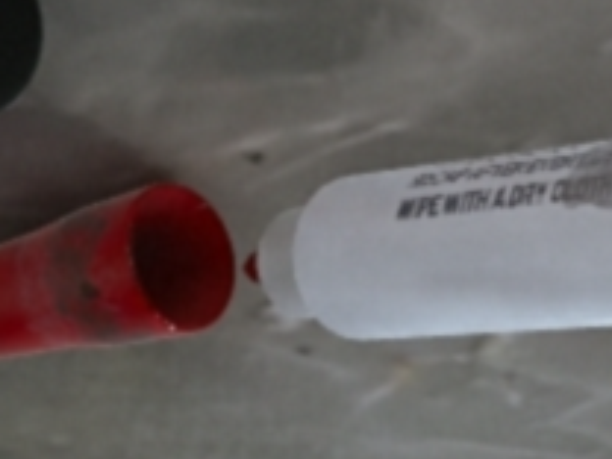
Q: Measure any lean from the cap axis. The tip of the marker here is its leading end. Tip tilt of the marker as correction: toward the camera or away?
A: As correction, the tip should be tilted 14° toward the camera.
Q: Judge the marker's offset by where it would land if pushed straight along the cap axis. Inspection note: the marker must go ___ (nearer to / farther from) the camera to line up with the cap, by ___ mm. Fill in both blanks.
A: Farther from, 1 mm
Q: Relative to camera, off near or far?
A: Near
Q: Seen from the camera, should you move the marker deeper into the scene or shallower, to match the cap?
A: Deeper
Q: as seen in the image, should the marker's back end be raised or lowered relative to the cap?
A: it should be raised.
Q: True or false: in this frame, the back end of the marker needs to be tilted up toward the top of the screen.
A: True
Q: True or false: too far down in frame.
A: True
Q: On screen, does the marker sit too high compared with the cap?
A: No
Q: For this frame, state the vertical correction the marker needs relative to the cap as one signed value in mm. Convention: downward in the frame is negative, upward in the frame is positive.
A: +2 mm
